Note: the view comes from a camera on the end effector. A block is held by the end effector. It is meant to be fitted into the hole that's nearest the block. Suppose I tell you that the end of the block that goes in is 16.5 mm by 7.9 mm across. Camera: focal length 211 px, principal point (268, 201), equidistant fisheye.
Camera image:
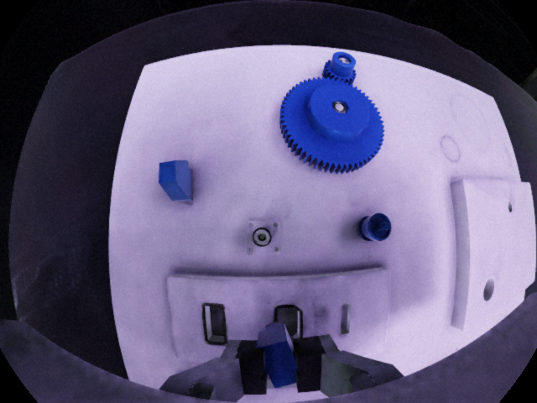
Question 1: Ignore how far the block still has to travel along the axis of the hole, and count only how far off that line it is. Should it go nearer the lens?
Yes
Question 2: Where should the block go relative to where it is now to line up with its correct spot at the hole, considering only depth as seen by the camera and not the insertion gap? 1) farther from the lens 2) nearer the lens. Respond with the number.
2
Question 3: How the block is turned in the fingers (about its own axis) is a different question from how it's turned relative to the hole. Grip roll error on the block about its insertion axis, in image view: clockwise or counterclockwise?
counterclockwise
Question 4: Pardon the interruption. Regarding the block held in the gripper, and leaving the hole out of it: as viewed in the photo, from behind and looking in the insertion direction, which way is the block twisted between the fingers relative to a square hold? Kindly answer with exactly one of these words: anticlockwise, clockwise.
anticlockwise
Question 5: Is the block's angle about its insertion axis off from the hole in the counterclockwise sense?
Yes.
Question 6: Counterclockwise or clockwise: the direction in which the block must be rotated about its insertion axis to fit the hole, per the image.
clockwise
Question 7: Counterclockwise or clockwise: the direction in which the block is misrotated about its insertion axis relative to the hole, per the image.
counterclockwise
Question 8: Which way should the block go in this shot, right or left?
It should go right.
